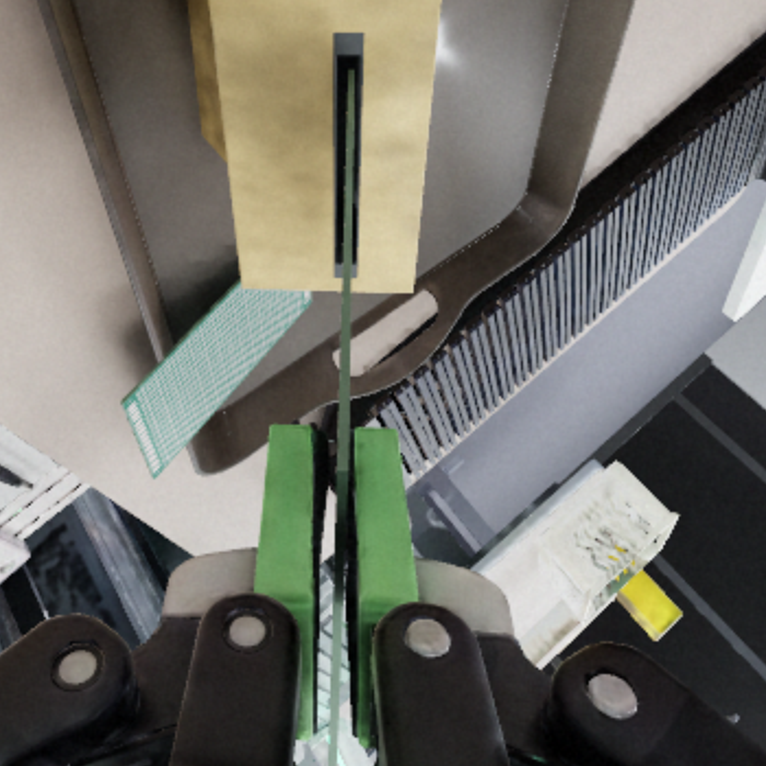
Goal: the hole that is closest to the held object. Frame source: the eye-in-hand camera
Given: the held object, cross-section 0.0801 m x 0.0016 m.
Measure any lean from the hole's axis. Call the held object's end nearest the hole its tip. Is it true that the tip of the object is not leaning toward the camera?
Yes
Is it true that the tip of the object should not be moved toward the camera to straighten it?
No
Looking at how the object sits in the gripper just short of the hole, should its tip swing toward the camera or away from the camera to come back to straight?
Its tip should swing 13° toward the camera.
